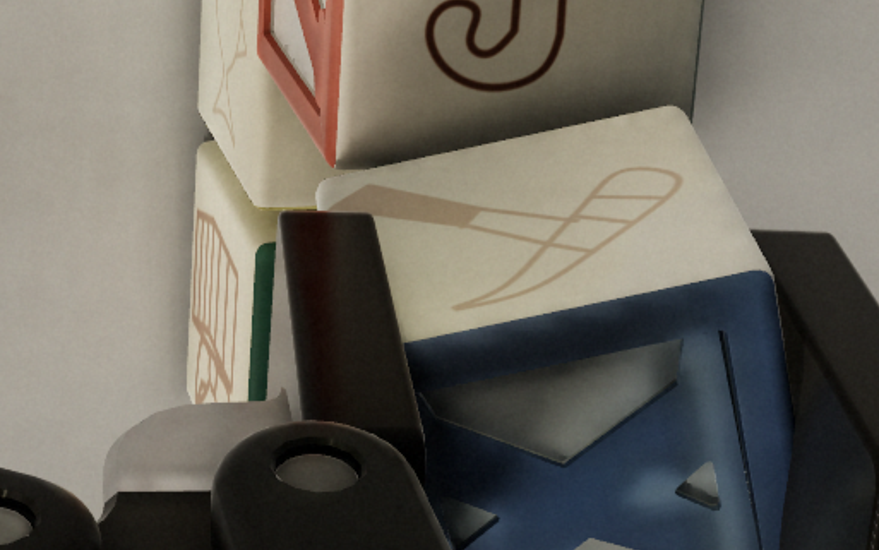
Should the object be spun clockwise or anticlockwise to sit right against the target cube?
clockwise

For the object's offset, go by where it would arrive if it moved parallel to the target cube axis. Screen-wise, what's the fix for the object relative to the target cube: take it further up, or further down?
Take it further up on the screen.

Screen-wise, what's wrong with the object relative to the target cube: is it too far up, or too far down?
It's too far down on the screen.

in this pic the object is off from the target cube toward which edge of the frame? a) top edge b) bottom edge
b

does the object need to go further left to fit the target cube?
yes

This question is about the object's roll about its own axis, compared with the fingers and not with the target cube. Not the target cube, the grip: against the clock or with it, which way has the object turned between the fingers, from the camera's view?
against

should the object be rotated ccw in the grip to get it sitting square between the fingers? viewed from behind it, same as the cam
no

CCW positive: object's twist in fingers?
+15.0°

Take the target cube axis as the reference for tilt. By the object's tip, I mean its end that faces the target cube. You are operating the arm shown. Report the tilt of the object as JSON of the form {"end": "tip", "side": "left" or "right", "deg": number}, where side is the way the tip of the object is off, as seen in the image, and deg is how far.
{"end": "tip", "side": "right", "deg": 9.7}

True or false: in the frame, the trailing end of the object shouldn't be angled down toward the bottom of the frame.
True

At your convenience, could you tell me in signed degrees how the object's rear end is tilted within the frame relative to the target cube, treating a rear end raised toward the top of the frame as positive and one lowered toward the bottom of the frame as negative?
-3.0°

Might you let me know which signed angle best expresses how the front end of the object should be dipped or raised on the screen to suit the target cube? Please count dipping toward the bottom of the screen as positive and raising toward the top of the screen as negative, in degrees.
+3.0°
